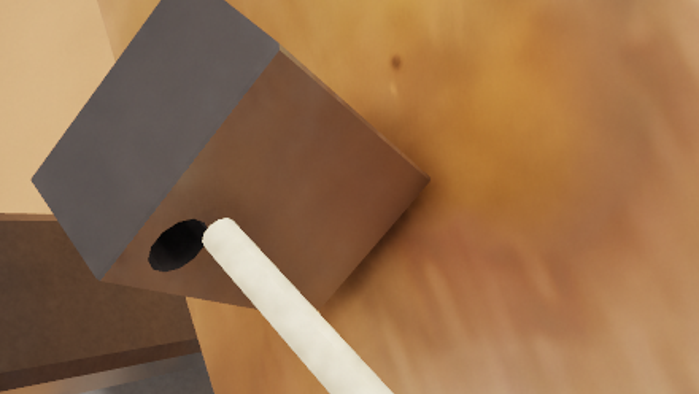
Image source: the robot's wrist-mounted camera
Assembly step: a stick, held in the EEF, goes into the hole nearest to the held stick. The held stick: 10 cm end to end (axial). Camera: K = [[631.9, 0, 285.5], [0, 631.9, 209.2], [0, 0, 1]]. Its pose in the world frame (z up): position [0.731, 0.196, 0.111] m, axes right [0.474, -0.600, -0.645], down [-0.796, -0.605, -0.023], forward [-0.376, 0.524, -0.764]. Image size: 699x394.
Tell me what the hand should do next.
Move the stick 0.49 cm to the left and 0.49 cm away from the viewer. Then guide it straight in.
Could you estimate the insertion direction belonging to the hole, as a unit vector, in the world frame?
[0.00, 1.00, 0.00]
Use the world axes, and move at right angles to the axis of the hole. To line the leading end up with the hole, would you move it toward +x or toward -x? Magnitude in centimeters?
-x, 0.69 cm
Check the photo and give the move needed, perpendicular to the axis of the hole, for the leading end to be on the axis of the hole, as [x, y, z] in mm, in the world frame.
[-6.9, 0.0, -1.1]
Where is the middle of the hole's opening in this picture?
[179, 246]
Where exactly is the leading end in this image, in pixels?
[218, 233]
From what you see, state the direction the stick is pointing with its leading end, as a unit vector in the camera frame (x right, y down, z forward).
[-0.60, -0.59, 0.54]
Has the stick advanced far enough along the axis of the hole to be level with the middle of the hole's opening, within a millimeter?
No
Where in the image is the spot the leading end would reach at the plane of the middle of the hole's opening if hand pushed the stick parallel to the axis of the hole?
[194, 205]
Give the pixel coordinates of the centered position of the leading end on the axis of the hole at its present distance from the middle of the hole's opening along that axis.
[201, 274]
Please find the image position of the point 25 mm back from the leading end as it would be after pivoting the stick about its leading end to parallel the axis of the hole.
[349, 383]
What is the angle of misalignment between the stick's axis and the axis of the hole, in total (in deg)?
1.1 degrees
